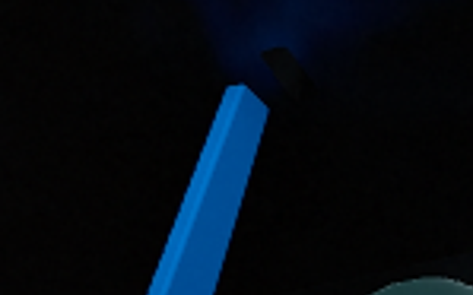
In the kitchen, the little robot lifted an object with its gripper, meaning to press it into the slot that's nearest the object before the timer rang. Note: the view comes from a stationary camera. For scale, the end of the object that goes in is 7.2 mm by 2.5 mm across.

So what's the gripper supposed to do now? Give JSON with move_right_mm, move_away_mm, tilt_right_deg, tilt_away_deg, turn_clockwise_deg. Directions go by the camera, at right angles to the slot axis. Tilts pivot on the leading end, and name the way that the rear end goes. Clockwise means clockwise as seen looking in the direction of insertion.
{"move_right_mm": 3.8, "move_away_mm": -3.4, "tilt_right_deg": 3, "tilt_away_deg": -4, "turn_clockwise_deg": -3}
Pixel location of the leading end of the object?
(249, 94)
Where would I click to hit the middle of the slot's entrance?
(290, 73)
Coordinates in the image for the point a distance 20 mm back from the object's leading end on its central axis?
(202, 234)
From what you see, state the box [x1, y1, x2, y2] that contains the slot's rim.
[257, 44, 321, 101]
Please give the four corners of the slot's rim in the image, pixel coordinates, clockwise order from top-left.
(257, 52), (285, 44), (321, 94), (294, 101)
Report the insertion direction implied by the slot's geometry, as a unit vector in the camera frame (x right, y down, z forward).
[0.16, -0.78, 0.61]
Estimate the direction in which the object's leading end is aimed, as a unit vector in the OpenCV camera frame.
[0.23, -0.80, 0.55]
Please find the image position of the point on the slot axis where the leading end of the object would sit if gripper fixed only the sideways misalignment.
(287, 83)
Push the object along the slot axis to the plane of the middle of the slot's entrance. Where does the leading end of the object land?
(252, 84)
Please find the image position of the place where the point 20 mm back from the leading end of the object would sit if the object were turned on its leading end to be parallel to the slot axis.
(213, 228)
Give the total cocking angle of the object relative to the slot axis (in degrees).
5 deg
